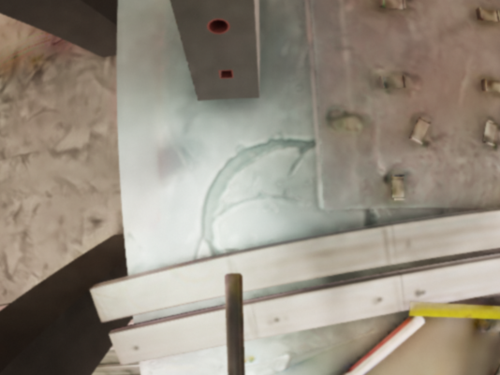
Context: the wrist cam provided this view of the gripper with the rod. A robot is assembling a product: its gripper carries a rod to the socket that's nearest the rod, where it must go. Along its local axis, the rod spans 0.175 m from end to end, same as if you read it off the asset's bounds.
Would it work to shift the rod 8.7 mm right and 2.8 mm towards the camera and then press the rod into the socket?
Not yet. That move goes the wrong way. Swing the rod's tail end 11 degrees towards the camera, pivoting on its leading end. Shift the rod 8.7 mm left and 2.8 mm towards the camera. Then push it straight in.
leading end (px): (233, 273)
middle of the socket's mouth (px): (218, 26)
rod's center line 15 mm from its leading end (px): (234, 317)
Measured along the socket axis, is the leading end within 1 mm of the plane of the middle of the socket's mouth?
no
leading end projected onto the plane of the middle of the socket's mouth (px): (238, 31)
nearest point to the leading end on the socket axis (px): (207, 271)
